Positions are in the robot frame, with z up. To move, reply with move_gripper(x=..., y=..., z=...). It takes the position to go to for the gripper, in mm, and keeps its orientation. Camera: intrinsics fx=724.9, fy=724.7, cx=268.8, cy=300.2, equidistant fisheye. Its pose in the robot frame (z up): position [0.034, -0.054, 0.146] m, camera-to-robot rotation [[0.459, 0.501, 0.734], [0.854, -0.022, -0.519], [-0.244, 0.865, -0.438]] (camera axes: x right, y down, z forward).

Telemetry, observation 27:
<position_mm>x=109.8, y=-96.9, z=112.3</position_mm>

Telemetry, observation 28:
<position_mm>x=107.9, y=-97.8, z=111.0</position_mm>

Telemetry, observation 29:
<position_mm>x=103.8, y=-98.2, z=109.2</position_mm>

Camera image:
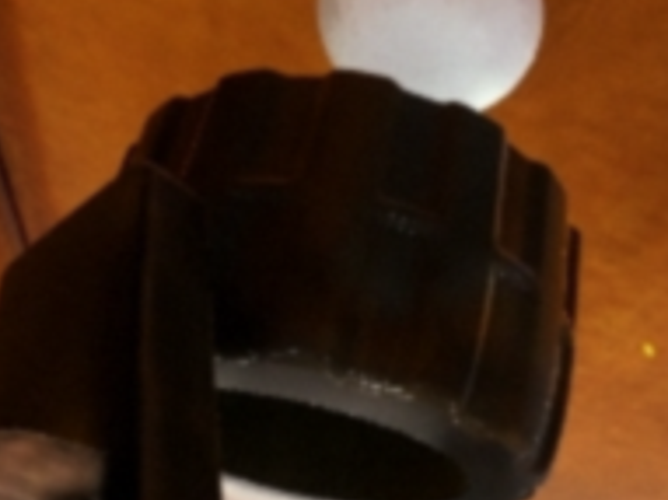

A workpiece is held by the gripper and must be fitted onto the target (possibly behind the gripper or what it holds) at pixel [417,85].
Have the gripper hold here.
move_gripper(x=103.8, y=-98.2, z=109.2)

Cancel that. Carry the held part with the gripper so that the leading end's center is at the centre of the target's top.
move_gripper(x=102.7, y=-91.3, z=83.8)

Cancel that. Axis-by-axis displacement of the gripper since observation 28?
x=-4.1, y=-0.4, z=-1.8
